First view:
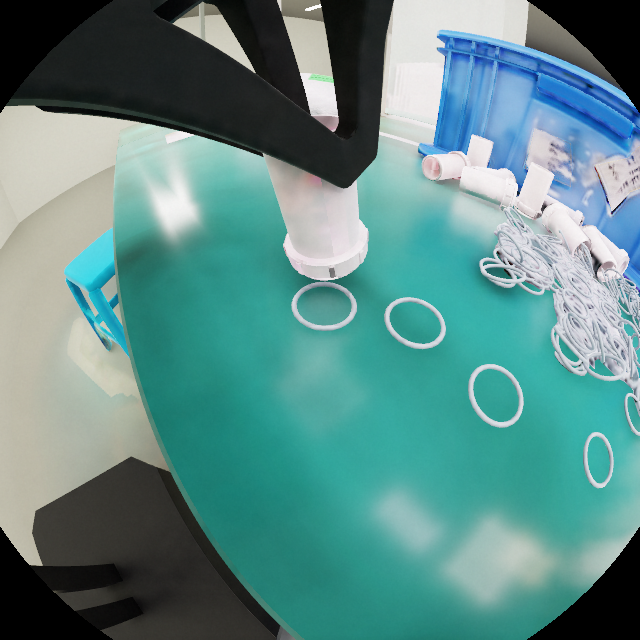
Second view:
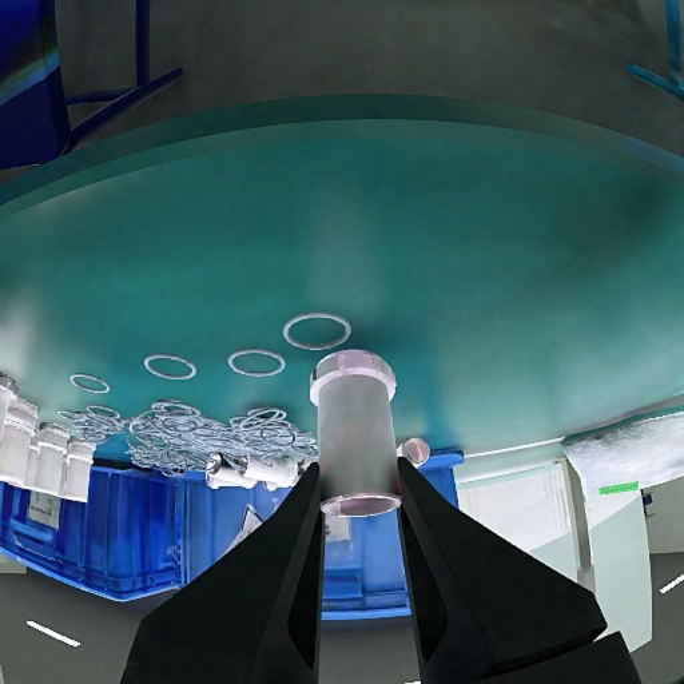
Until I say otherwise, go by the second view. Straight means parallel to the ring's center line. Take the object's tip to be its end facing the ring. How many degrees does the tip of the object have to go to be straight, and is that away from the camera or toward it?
13°, toward the camera
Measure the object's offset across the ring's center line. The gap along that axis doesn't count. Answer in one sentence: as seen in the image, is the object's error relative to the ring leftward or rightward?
Its error is rightward.
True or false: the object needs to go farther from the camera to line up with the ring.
False
